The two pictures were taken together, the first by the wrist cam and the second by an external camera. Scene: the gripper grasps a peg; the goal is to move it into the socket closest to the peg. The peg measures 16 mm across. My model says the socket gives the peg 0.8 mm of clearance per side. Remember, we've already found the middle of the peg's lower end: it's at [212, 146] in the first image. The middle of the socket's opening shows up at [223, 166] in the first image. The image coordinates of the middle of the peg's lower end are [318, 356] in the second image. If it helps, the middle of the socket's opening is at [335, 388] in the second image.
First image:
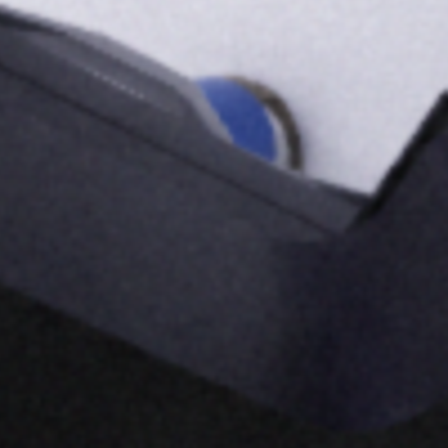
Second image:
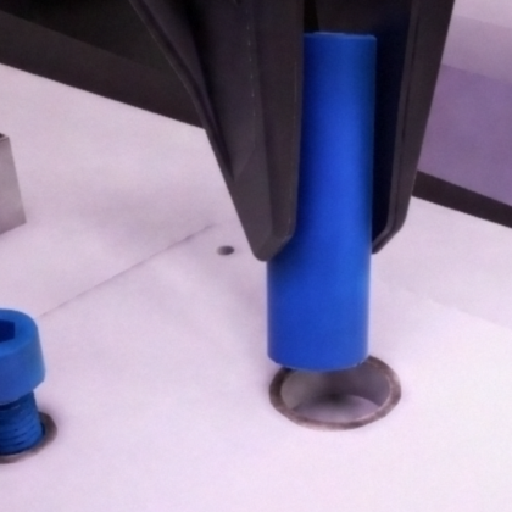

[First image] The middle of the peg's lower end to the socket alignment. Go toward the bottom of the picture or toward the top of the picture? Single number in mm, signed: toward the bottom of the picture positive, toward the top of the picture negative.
+1.9
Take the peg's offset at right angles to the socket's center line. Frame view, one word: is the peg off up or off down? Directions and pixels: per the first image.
up
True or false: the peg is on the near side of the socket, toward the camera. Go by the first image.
True
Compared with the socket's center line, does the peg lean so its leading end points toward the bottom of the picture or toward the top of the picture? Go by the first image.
Up
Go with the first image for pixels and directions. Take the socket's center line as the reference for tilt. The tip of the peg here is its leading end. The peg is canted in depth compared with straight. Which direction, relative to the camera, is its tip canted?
Away from the camera
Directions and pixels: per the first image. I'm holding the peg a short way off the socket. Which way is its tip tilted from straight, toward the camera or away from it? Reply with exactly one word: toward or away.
away
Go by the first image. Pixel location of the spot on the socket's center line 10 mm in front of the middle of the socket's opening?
[177, 153]
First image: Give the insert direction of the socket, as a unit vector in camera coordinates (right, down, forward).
[0.58, 0.15, 0.80]
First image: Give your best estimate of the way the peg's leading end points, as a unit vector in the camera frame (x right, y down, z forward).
[0.48, -0.11, 0.87]
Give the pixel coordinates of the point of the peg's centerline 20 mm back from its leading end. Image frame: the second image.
[319, 231]
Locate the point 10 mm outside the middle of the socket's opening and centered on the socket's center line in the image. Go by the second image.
[334, 336]
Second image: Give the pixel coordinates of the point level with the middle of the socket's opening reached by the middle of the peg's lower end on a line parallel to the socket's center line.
[319, 388]
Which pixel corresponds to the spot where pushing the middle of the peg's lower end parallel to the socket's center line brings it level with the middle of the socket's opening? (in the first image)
[240, 154]
